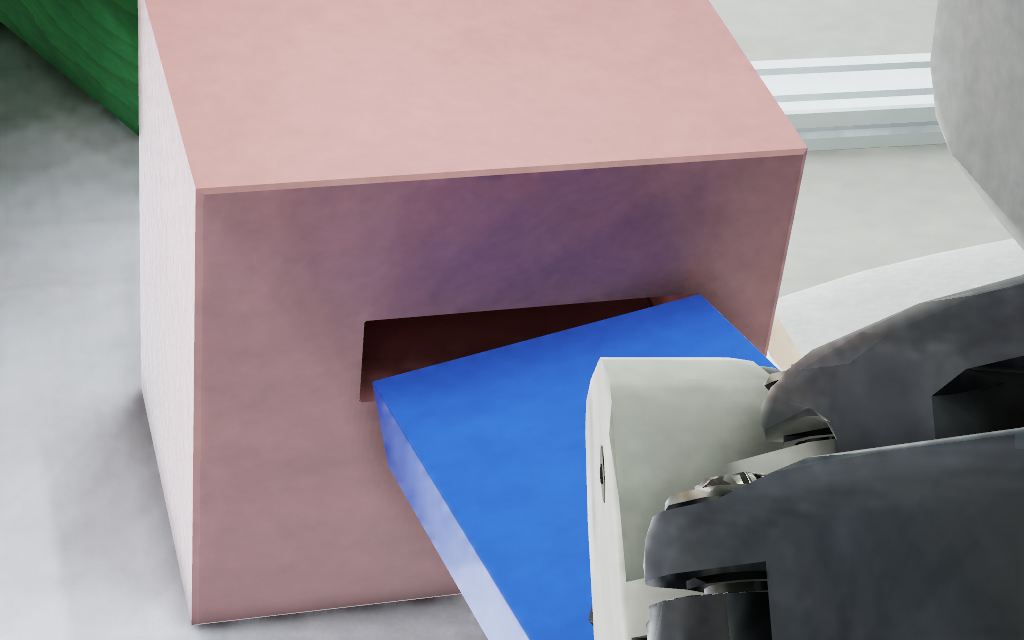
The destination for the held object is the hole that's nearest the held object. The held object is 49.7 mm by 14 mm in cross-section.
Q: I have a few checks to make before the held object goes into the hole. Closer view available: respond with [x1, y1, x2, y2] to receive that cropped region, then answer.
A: [250, 60, 830, 640]
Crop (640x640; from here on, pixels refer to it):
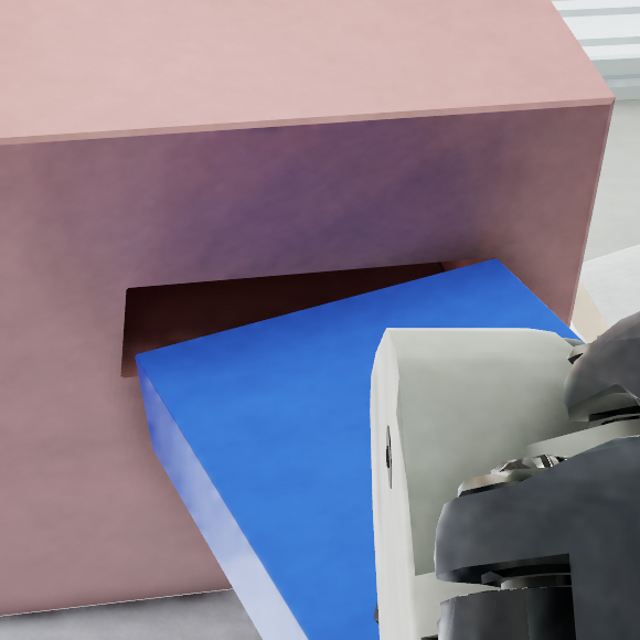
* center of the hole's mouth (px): (310, 317)
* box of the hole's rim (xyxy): [120, 257, 497, 378]
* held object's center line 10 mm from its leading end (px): (350, 383)
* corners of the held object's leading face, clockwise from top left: (133, 354), (497, 256), (509, 351), (152, 450)
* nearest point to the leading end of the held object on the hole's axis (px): (324, 350)
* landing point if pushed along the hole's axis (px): (311, 319)

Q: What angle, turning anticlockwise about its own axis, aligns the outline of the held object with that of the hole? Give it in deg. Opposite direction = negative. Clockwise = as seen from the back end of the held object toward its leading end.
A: -10

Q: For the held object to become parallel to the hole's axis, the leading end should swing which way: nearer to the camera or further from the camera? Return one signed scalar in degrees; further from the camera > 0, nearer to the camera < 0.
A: -13

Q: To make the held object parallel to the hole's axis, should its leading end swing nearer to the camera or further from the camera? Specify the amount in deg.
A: nearer, 13°

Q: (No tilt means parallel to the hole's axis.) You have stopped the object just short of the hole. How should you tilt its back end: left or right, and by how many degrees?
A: Left, 7°

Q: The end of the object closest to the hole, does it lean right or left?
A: It leans left.

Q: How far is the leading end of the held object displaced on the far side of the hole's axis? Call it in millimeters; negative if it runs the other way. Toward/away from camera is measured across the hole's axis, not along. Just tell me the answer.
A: 0.5
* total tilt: 15°
